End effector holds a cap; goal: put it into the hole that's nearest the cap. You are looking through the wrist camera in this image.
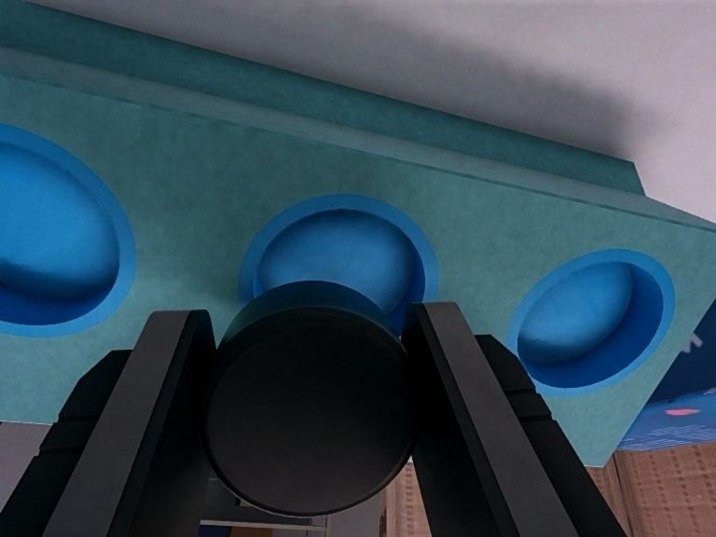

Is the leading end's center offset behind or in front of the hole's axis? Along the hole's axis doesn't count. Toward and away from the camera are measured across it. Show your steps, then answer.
Leading end at [311, 369], hole at [341, 291]
Gap along the axis ≈ 15.7 mm
Pushed straight in, it lands at [310, 318]
Its miss has a component of 24.0 px away from the viewer
Scale that way ≈ 4.35 px/mm
Offset = 24.0 / 4.35 = 5.5 mm
=> behind
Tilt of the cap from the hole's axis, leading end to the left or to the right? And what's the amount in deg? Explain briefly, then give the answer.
Leading end at [311, 369]
10 mm back along its center line: [312, 398]
If it were straight, that would be at [312, 413]
The difference has a component of 1.1 px to the right
At about 6.95 px/mm, that's 1.1 / 6.95 = 0.2 mm
Its tail end leans asin(0.2 / 10) = 1° that way, so its leading end points to the left
=> 1 degree left
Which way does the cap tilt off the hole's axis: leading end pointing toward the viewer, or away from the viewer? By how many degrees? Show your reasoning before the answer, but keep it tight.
If it were straight, the cap would be seen about 39° from end-on
It's seen about 25° from end-on
Its tail end leans 39 - 25 = 14° toward the viewer, so its leading end points away from the viewer
=> 14 degrees away
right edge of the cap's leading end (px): [401, 359]
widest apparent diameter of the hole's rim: 173 px
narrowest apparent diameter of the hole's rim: 151 px
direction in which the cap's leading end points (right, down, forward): [-0.11, -0.19, 0.97]
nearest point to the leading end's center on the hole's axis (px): [348, 338]
